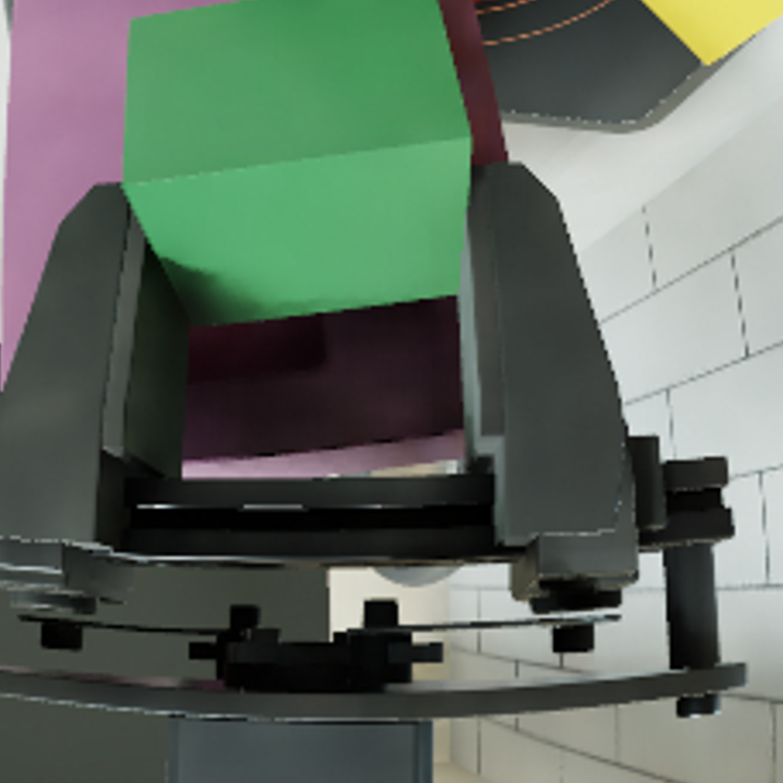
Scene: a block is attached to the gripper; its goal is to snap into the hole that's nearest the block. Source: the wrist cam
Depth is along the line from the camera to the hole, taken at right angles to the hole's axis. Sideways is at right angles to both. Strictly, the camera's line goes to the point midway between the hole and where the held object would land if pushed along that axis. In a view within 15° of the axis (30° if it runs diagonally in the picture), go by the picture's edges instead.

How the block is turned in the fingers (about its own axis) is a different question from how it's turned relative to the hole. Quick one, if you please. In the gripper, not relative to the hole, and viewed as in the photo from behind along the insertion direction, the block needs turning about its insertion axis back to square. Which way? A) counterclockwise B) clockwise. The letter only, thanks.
B

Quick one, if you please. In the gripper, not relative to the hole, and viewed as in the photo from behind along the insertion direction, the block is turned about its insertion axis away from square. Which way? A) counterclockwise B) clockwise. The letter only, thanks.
A

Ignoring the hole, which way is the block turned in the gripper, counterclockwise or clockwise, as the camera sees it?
It's turned counterclockwise in the gripper.

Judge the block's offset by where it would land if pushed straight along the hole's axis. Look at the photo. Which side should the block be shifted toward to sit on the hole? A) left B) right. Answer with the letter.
A

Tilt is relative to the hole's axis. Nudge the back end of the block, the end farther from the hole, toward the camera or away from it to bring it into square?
Toward the camera

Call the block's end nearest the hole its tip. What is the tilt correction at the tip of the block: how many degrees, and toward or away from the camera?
10° away from the camera

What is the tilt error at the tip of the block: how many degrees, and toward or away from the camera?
10° toward the camera
